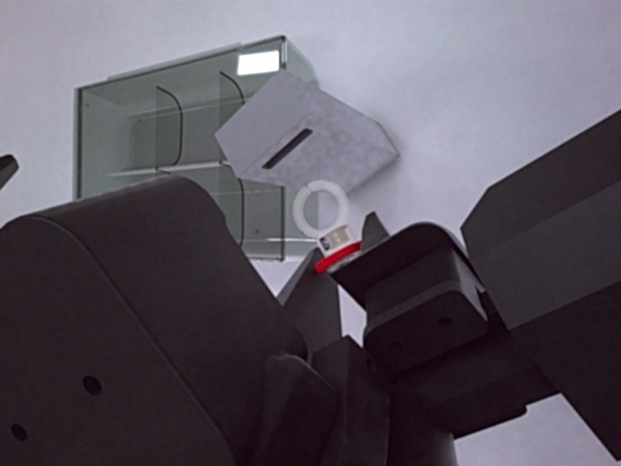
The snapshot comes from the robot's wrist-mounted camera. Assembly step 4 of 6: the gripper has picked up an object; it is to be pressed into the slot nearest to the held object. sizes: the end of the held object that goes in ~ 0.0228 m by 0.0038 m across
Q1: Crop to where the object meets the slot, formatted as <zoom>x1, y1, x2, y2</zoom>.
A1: <zoom>170, 60, 390, 280</zoom>
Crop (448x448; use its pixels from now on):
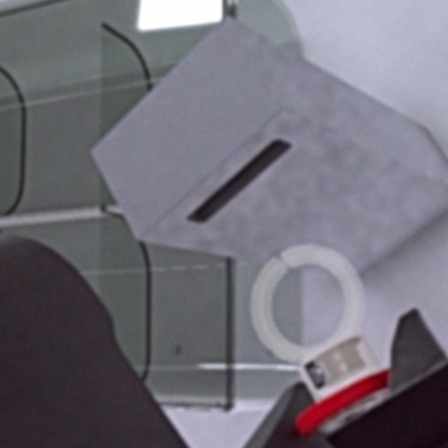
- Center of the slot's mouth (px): (238, 182)
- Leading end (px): (279, 255)
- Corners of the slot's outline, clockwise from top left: (182, 220), (275, 137), (294, 144), (203, 224)
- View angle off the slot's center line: 63.3 deg
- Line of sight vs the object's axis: 72.9 deg
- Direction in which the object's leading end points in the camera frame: [-0.47, -0.86, 0.20]
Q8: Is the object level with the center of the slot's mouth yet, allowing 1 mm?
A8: No
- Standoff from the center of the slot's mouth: 18.0 mm
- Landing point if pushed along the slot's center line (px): (238, 182)
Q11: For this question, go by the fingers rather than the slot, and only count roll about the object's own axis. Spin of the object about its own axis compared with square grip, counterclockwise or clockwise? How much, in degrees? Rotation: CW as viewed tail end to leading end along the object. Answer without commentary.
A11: Clockwise, 5.0 deg
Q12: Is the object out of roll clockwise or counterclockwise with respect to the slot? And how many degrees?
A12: Clockwise, 6.0 deg
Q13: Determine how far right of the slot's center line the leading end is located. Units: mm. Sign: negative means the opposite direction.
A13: 0.0
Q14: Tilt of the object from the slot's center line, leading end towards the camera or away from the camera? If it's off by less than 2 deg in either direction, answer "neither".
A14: Towards
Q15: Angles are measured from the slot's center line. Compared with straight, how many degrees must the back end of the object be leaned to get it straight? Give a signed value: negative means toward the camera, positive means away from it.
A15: -4.7°
